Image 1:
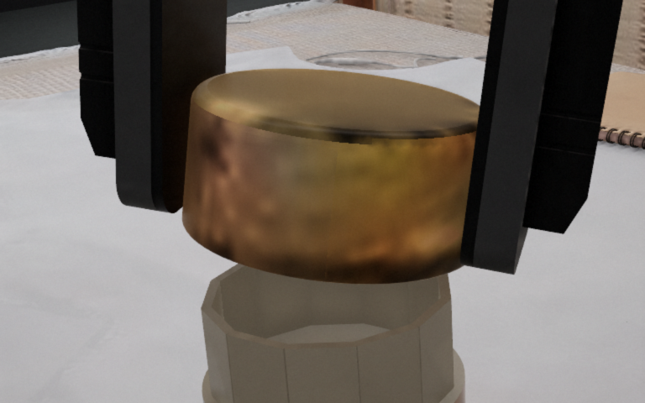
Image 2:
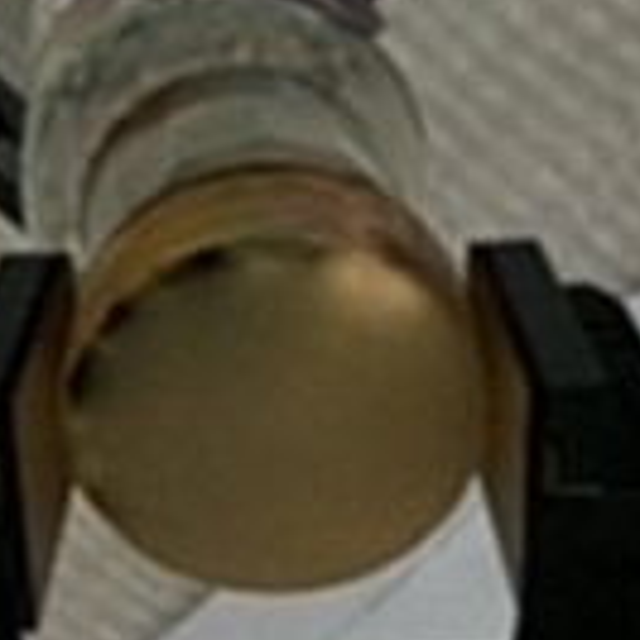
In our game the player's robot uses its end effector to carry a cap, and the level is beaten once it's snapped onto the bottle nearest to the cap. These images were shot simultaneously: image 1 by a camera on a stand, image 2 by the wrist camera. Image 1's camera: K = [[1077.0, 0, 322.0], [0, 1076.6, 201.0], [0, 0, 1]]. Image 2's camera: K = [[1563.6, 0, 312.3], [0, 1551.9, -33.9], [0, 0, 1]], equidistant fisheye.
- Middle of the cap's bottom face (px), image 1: [330, 229]
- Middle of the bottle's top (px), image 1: [326, 289]
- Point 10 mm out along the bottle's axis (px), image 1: [321, 222]
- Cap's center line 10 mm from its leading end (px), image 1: [337, 159]
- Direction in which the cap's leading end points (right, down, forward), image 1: [-0.09, 0.95, 0.30]
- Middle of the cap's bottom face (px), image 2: [273, 340]
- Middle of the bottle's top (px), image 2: [265, 291]
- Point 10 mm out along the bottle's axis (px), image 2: [279, 326]
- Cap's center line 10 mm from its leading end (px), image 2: [273, 389]
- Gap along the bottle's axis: 8.1 mm
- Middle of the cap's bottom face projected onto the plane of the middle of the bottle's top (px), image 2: [262, 311]
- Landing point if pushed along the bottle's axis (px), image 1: [334, 282]
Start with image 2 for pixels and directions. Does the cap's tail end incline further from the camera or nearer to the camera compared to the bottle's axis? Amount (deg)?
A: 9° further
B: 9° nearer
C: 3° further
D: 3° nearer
C
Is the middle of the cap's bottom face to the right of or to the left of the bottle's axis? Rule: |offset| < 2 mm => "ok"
ok
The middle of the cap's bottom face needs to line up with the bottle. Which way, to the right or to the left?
Right
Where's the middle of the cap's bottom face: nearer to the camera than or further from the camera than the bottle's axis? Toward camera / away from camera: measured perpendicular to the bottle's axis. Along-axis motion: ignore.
Further
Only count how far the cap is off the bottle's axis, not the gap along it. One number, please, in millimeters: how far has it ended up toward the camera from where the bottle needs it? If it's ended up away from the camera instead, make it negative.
-2.1 mm
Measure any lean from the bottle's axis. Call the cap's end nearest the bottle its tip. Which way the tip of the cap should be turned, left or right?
It should be turned to the left.
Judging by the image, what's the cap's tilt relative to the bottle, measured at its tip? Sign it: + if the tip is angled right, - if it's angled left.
10°
